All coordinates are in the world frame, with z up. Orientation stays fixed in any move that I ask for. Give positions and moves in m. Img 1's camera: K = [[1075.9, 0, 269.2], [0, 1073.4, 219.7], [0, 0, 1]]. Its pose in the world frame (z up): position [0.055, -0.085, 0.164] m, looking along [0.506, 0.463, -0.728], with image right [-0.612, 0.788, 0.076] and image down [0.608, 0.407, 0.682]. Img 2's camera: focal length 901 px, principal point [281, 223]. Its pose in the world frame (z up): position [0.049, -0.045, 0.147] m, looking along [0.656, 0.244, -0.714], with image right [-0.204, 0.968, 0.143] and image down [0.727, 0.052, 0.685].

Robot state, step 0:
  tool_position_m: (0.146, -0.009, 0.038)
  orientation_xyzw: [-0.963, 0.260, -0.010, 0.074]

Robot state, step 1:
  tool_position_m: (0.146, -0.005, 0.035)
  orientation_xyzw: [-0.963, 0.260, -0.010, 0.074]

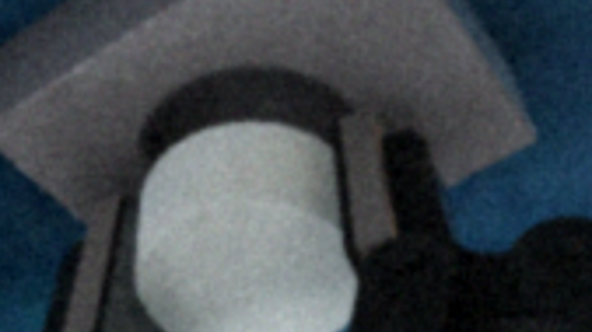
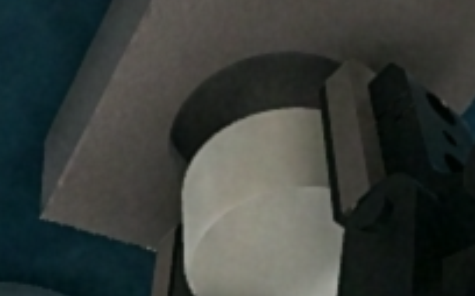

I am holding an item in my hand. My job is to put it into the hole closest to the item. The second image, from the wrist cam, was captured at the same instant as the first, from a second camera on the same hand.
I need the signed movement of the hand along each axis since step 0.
(0.000, 0.004, -0.003)

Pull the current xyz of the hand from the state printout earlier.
(0.146, -0.005, 0.035)
